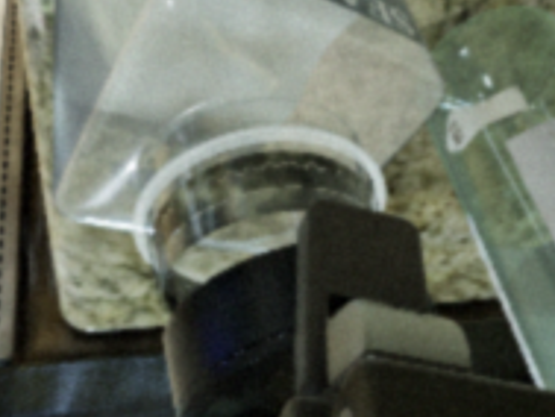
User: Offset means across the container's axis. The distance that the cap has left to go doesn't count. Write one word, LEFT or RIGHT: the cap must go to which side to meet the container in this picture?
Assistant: LEFT
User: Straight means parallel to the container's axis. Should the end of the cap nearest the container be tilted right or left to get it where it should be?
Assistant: right
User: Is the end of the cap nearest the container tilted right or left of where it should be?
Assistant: left
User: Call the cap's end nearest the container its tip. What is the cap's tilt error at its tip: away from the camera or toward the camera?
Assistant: The tip is off by 3° toward the camera.
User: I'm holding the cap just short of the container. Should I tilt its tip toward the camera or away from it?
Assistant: Away from the camera.
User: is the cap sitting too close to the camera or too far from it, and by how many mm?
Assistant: too far from the camera, 6 mm
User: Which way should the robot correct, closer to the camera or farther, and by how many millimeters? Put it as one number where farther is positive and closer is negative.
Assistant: -6 mm
